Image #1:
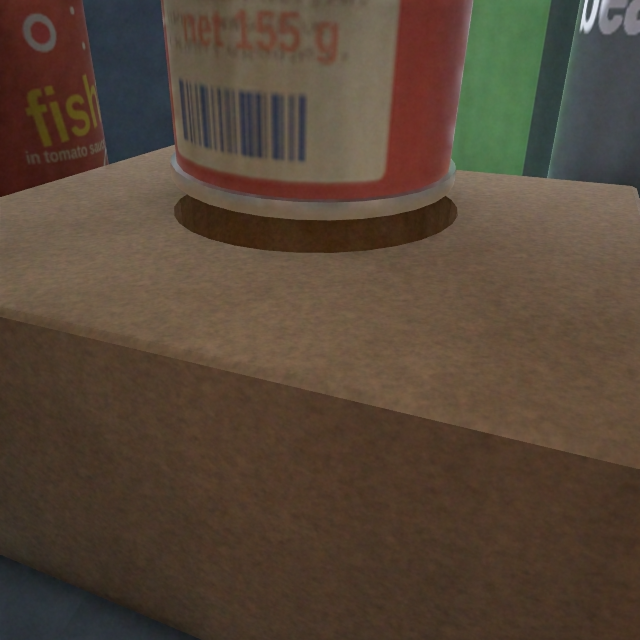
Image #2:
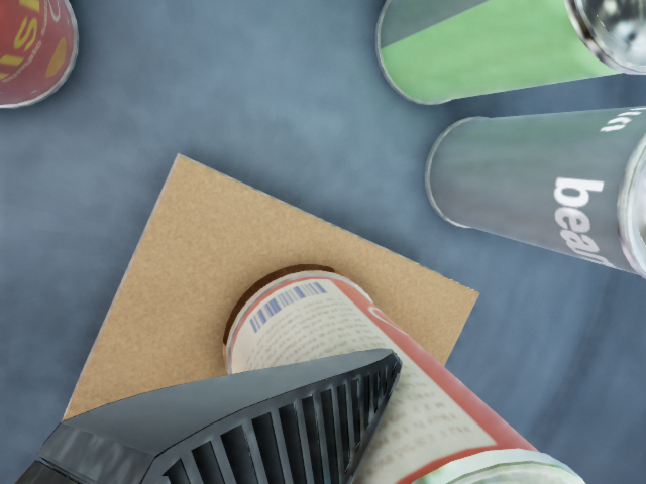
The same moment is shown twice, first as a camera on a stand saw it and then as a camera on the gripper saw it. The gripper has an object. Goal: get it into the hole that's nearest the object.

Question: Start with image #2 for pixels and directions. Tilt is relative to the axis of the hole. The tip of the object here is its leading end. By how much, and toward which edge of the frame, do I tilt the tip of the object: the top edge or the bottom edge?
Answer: 3° toward the bottom edge
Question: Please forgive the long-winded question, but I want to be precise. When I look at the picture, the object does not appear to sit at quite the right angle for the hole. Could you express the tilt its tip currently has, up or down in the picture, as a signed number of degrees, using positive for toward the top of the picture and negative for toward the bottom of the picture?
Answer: +3°
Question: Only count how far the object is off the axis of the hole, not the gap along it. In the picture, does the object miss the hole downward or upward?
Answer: It misses upward in the picture.
